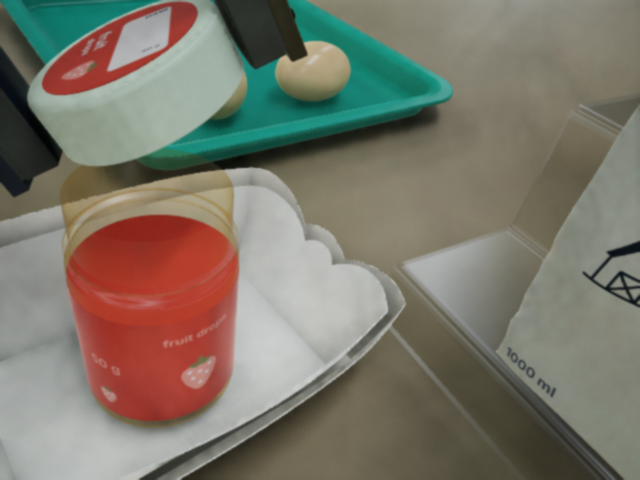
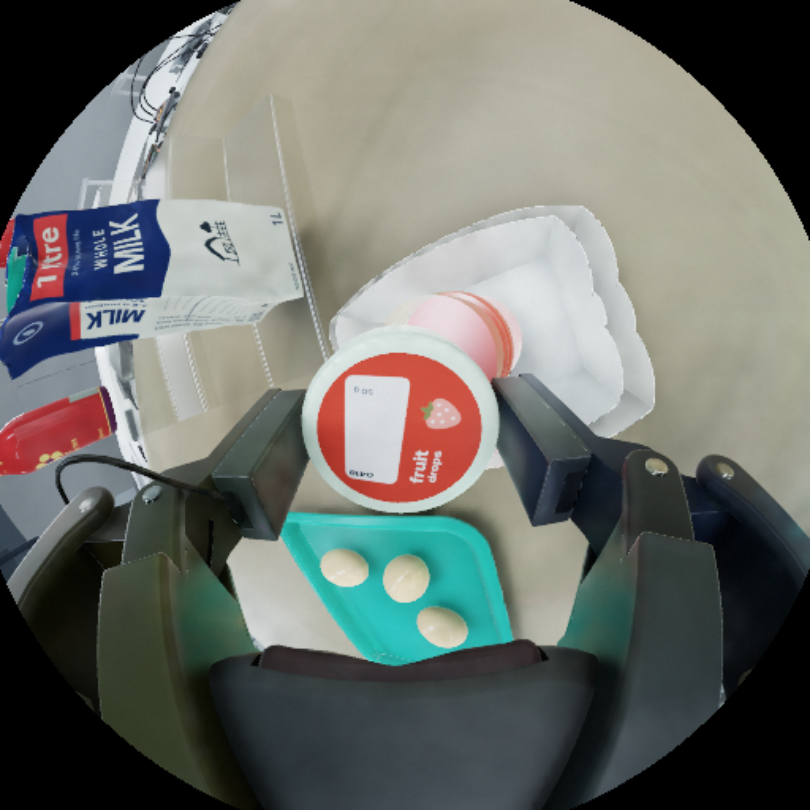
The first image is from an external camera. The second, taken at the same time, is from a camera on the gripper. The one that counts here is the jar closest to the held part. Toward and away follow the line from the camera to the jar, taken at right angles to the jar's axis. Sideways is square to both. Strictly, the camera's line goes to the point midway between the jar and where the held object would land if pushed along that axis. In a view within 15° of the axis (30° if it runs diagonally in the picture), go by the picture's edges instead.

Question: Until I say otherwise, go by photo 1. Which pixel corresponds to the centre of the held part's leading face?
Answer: [154, 103]

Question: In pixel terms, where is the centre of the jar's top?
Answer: [150, 189]

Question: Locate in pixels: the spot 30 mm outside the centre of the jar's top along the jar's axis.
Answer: [141, 89]

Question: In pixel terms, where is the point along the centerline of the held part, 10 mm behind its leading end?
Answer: [135, 71]

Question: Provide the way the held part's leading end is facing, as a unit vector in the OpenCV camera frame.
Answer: [0.32, 0.68, 0.67]

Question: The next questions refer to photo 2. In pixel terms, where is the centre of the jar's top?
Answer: [432, 360]

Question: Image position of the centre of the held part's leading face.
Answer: [400, 412]

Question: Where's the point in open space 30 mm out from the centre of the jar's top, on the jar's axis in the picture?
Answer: [392, 379]

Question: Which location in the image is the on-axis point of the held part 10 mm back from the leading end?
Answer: [400, 425]

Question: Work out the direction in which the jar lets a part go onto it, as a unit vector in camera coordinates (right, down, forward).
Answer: [0.44, -0.30, 0.85]

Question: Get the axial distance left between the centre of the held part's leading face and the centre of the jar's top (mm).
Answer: 20.0

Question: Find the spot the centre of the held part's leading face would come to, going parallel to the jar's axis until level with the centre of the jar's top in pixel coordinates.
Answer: [424, 395]

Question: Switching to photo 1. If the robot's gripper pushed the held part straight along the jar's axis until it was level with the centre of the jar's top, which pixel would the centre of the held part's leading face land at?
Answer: [158, 163]

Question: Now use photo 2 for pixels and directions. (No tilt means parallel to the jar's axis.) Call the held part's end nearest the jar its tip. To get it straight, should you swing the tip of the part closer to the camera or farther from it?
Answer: closer

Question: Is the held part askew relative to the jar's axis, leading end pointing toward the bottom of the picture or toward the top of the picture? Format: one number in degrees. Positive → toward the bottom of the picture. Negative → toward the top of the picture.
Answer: -15

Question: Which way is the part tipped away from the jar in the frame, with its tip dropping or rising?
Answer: rising

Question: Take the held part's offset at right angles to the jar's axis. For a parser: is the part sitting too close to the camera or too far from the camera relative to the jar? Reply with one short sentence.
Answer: It is too far from the camera.

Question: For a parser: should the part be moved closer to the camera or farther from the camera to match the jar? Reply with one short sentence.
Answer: It should be moved closer to the camera.
